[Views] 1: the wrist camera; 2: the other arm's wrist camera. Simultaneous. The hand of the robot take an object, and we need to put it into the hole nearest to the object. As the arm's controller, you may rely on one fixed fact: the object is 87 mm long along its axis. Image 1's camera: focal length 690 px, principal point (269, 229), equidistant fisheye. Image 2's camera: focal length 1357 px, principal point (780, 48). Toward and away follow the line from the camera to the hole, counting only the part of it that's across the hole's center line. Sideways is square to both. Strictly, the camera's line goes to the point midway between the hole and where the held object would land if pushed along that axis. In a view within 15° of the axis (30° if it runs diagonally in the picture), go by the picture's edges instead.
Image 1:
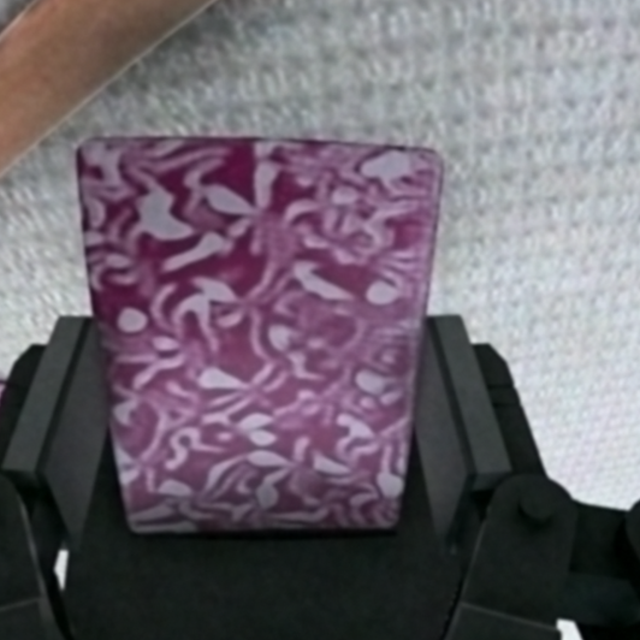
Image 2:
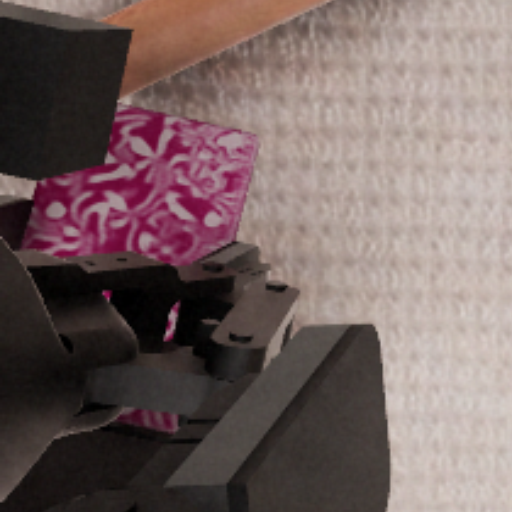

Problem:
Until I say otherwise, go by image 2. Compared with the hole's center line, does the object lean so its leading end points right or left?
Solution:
Left

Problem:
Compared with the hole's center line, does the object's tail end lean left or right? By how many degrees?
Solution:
Right, 6°

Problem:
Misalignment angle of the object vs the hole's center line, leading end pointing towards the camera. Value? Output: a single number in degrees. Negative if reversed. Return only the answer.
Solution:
20

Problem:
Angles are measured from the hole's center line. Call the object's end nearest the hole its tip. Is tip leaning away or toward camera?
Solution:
toward

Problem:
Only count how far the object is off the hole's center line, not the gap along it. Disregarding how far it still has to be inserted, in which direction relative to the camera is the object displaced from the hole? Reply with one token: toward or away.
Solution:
toward

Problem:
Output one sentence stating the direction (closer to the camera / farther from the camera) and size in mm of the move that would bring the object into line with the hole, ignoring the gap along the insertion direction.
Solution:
Move it 0.7 mm farther from the camera.
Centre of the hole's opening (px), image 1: (263, 533)
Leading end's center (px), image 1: (265, 532)
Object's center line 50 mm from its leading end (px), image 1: (258, 340)
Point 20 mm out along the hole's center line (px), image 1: (264, 496)
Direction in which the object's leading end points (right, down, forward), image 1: [0.02, 0.92, 0.39]
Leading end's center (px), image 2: (82, 417)
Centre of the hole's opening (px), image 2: (81, 422)
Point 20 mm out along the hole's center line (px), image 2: (91, 357)
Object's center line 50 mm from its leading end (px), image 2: (130, 238)
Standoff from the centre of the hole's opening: 2.0 mm
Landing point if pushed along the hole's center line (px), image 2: (81, 423)
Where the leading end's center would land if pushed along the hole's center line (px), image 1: (265, 535)
